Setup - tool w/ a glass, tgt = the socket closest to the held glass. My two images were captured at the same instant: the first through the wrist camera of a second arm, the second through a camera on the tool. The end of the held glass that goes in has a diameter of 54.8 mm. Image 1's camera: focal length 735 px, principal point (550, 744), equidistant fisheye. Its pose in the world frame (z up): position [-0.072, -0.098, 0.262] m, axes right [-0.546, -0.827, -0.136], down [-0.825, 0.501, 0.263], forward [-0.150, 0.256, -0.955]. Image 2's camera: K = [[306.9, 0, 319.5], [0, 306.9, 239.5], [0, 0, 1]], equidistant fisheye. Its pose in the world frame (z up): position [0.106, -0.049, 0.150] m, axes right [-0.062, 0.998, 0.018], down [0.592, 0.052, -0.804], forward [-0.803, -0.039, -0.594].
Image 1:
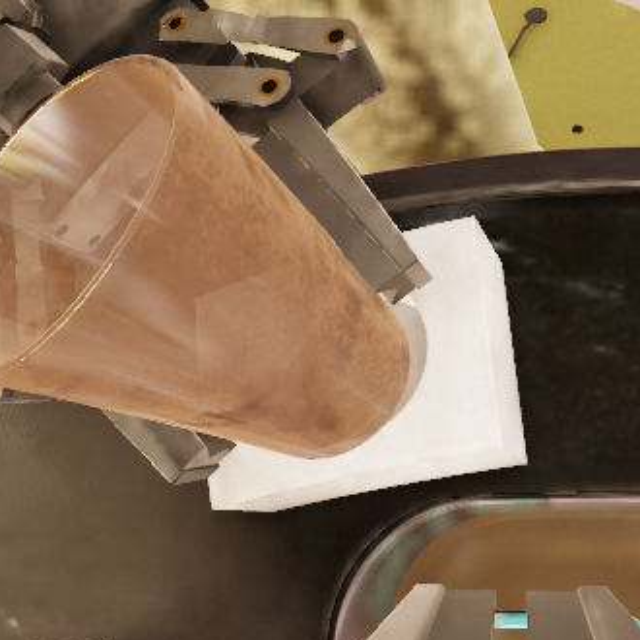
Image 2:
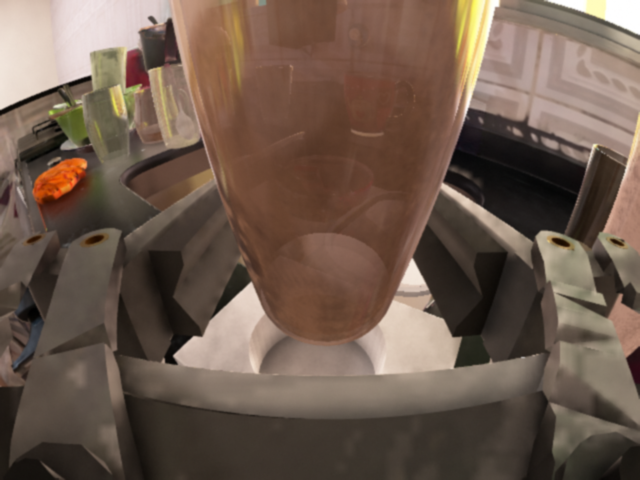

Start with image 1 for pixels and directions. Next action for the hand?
Tilt the glass's rear end 5 degrees right and 8 degrees down in the image, pivoting on its leading end. Shift the glass 6 mm left and 12 mm up in the image. Then guide it straight in.
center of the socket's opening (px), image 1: (343, 357)
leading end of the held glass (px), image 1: (332, 377)
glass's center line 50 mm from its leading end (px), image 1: (231, 314)
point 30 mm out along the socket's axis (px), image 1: (301, 334)
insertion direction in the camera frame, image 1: [0.14, -0.26, 0.96]
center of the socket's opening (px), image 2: (317, 343)
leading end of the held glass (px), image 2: (325, 288)
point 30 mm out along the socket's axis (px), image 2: (318, 294)
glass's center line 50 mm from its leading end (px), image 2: (328, 181)
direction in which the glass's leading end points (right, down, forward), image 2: [0.00, 0.70, 0.72]
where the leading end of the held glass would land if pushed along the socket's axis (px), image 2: (324, 320)
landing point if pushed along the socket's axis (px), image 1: (358, 390)
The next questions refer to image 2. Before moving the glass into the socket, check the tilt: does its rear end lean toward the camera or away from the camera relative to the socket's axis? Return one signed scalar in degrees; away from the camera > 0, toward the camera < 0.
-9
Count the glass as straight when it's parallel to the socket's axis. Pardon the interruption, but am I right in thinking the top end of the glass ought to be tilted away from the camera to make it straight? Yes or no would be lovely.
Yes
